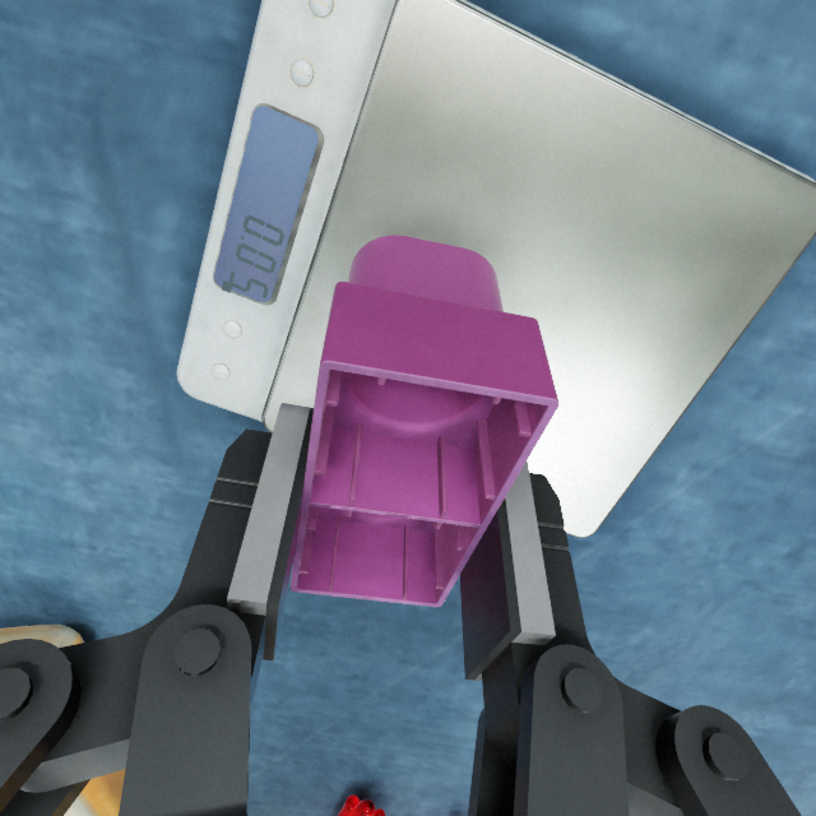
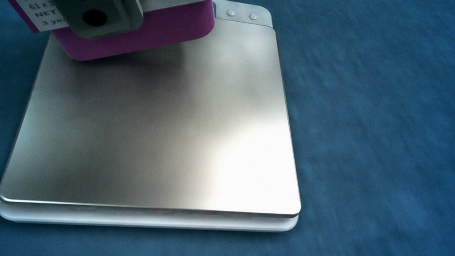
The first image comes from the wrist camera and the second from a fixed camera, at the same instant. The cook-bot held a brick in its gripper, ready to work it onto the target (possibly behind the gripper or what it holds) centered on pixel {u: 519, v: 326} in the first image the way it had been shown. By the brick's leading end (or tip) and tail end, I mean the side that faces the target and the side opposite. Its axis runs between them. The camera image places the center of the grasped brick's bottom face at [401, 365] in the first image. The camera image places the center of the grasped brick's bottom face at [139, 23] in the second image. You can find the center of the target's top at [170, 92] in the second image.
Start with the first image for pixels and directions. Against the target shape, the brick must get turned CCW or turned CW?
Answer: CW
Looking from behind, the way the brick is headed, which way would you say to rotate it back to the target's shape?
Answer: Clockwise.
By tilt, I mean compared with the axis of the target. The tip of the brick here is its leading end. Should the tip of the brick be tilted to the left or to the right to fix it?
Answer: The tip should be tilted to the left.
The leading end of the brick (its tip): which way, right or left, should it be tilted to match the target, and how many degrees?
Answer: Left, 4.4°
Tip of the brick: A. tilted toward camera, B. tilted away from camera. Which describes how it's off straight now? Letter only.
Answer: A
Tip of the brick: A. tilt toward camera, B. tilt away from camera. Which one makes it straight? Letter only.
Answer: B
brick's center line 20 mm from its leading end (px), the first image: [399, 435]
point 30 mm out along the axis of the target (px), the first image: [548, 382]
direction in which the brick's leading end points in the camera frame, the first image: [0.01, -0.71, 0.70]
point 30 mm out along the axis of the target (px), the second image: [177, 36]
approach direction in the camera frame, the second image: [-0.22, 0.53, 0.82]
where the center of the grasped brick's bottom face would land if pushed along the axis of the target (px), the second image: [139, 45]
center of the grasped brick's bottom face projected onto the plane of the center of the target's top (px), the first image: [402, 344]
